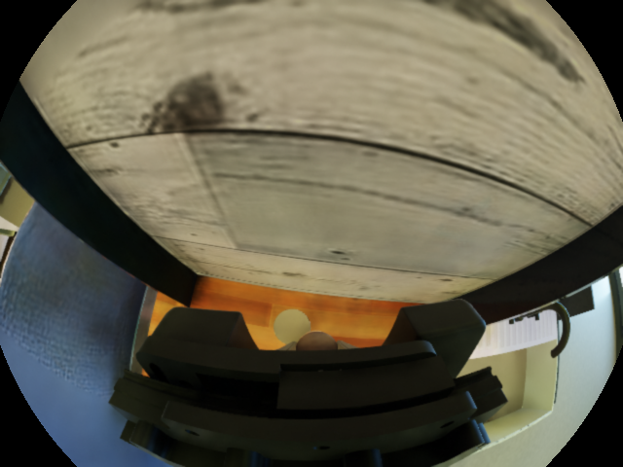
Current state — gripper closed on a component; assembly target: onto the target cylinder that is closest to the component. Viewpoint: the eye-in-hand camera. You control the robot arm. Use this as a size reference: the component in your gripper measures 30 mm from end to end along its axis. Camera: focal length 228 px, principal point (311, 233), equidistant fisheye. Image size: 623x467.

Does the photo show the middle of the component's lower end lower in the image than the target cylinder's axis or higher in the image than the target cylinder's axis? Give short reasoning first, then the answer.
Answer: Lower end at (315, 348), target cylinder at (292, 327)
Gap along the axis ≈ 1.7 mm
Pushed straight on, it lands at (315, 348)
Its miss has a component of 21.0 px toward the bottom of the picture
Scale that way ≈ 1.23 px/mm
Offset = 21.0 / 1.23 = 17.1 mm
Answer: lower
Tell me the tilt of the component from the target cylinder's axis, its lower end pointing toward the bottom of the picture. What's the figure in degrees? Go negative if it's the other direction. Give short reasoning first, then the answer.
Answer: Lower end at (315, 348)
10 mm back along its center line: (315, 349)
If it were straight, that would be at (316, 348)
The difference has a component of 0.7 px toward the bottom of the picture
At about 1.31 px/mm, that's 0.7 / 1.31 = 0.5 mm
Its upper end leans asin(0.5 / 10) = 3° that way, so its lower end points toward the top of the picture
Answer: -3
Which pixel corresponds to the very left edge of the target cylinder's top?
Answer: (273, 326)
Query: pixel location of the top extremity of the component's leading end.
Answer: (315, 330)
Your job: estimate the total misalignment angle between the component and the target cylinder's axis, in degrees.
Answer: 4 degrees
